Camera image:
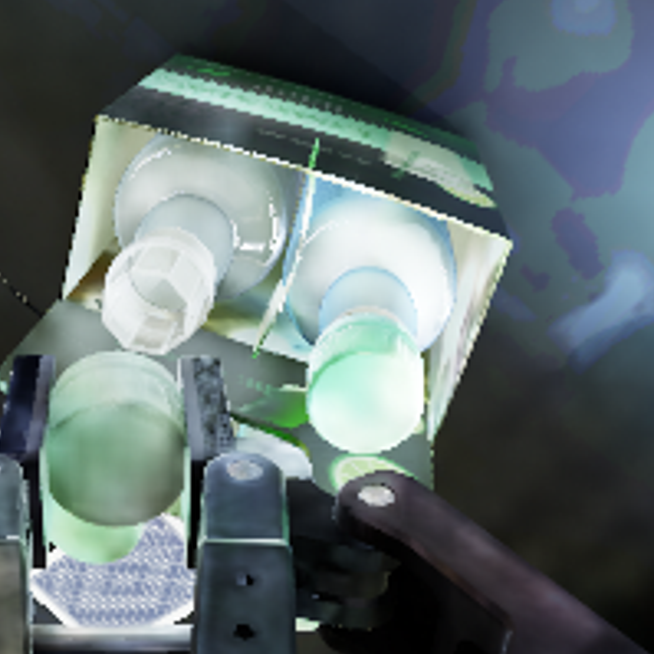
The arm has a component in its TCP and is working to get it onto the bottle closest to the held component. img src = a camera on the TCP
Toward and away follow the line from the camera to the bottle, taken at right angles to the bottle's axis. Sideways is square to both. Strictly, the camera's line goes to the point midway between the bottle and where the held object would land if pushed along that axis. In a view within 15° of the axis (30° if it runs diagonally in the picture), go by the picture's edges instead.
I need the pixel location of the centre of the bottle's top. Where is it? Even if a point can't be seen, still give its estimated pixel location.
x=147, y=311
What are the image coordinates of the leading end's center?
x=116, y=412
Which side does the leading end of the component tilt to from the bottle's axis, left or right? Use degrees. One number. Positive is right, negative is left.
-12
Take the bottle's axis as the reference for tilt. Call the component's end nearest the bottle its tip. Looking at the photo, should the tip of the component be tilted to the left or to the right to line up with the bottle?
To the right.
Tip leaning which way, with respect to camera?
Away from the camera.
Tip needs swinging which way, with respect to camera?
Toward the camera.
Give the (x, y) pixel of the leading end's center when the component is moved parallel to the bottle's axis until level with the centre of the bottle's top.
x=157, y=333
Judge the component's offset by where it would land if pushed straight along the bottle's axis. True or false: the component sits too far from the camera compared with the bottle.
True
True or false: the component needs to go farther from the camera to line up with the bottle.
False
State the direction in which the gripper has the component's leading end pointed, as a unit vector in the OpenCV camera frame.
[0.02, -0.40, 0.92]
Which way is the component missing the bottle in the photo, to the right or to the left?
It's missing it to the right.
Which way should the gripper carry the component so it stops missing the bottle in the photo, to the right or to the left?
It should carry it to the left.
